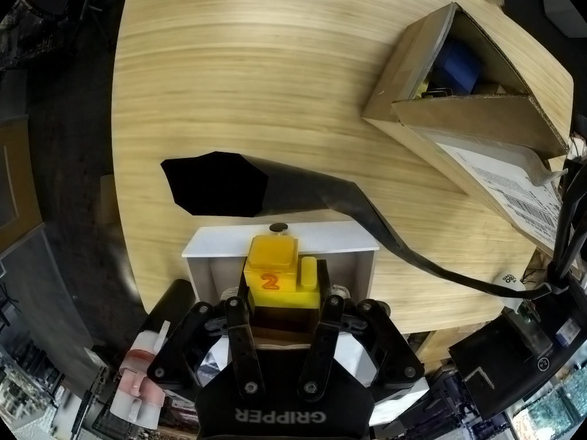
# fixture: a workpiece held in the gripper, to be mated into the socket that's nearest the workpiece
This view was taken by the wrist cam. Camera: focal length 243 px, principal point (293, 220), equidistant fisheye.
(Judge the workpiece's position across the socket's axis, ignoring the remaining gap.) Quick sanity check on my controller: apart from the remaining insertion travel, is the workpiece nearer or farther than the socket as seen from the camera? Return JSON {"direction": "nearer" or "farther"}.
{"direction": "farther"}
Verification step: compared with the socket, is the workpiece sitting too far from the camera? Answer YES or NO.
YES
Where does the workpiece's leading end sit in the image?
(286, 290)
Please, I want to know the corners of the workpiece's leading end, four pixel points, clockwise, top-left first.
(258, 273), (318, 275), (318, 308), (251, 305)
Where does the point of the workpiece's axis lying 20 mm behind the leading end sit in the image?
(285, 273)
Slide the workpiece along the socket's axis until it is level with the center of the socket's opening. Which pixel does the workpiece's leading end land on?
(282, 304)
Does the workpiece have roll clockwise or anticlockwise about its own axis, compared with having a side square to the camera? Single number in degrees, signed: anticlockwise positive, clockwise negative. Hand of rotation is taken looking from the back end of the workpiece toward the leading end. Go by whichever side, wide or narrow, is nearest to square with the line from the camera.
-7.2
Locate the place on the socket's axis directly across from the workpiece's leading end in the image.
(287, 299)
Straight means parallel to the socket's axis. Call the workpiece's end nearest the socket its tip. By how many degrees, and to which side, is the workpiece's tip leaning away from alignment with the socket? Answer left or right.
11.5 degrees, right
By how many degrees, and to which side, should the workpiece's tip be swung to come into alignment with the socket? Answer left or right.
11.5 degrees, left
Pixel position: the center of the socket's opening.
(283, 313)
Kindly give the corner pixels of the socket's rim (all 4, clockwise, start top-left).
(252, 293), (312, 302), (317, 334), (248, 325)
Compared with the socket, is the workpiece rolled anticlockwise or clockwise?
Clockwise
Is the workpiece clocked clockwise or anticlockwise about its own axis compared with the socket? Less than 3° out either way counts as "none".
Clockwise
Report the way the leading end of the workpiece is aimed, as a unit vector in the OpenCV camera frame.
[0.02, 0.80, 0.59]
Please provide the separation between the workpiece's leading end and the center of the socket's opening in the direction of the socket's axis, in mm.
15
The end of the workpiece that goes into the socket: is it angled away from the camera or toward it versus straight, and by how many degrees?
Away from the camera, 15.1°
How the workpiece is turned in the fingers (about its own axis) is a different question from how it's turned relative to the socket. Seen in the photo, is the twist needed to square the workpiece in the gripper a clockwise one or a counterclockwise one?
It's a counterclockwise twist.
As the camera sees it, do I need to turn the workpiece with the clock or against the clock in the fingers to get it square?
against
